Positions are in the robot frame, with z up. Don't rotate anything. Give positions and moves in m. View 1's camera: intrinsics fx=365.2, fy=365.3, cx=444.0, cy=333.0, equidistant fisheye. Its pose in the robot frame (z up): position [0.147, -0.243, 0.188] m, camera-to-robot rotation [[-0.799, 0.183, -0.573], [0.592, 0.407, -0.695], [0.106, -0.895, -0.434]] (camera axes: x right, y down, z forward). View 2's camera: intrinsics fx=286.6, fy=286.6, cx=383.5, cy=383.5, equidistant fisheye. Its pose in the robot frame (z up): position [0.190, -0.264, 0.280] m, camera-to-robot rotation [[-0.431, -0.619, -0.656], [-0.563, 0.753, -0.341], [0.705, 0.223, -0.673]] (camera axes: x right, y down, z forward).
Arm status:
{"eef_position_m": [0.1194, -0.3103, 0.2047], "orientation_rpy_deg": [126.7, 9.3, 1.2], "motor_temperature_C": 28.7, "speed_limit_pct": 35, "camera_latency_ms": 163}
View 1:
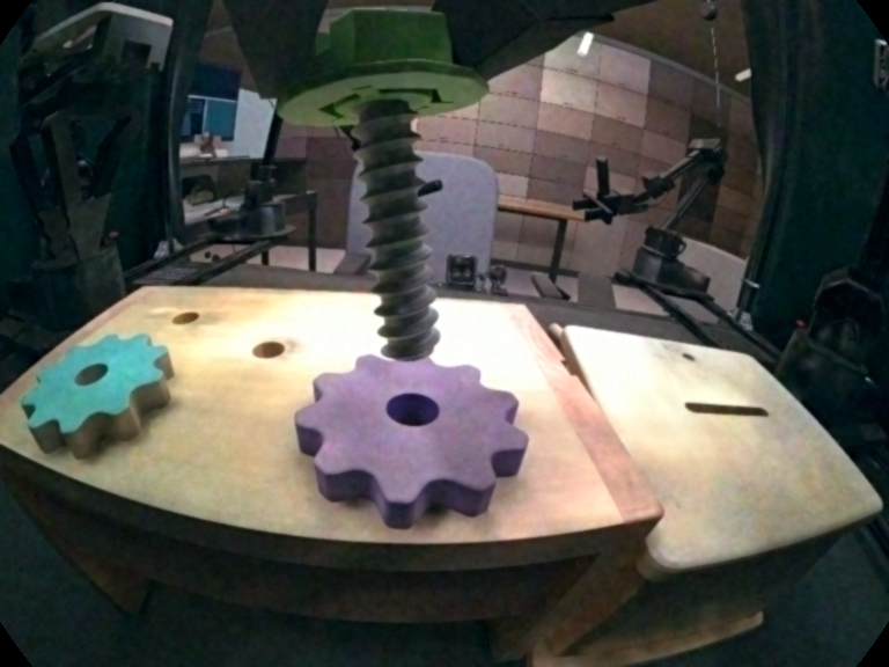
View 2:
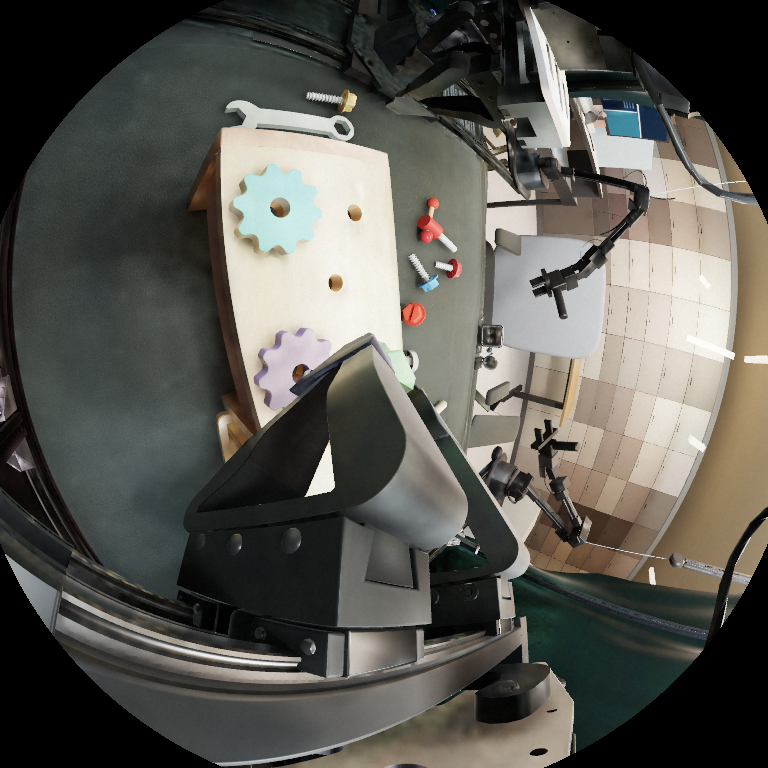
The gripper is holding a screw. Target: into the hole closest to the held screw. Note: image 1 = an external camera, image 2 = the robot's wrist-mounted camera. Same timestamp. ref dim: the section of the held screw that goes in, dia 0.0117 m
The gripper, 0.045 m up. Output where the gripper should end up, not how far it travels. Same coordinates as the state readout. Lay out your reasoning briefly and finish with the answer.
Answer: Now at [0.1194, -0.3103, 0.2047]
Move by [0.0000, 0.0000, 0.0450]
x: 0.1194 + 0.0000 = 0.1194
y: -0.3103 + 0.0000 = -0.3103
z: 0.2047 + 0.0450 = 0.2497
So: [0.1194, -0.3103, 0.2497]
